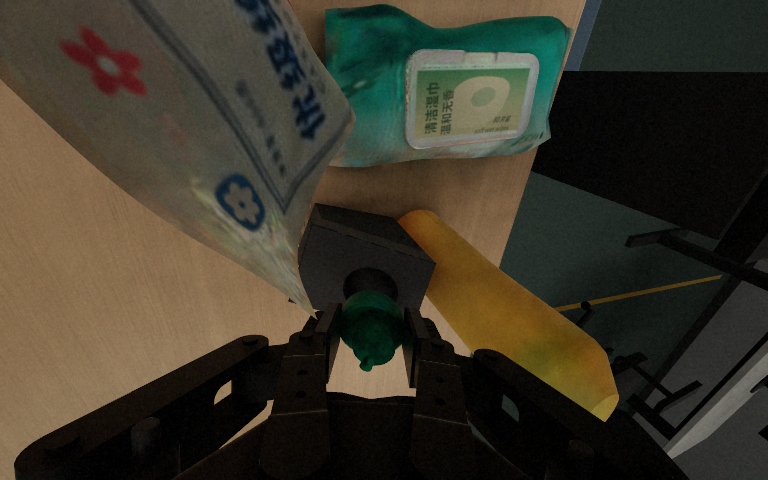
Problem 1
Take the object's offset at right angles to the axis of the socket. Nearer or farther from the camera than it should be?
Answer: farther

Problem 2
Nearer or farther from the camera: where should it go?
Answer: nearer

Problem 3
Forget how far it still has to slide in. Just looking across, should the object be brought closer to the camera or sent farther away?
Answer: closer
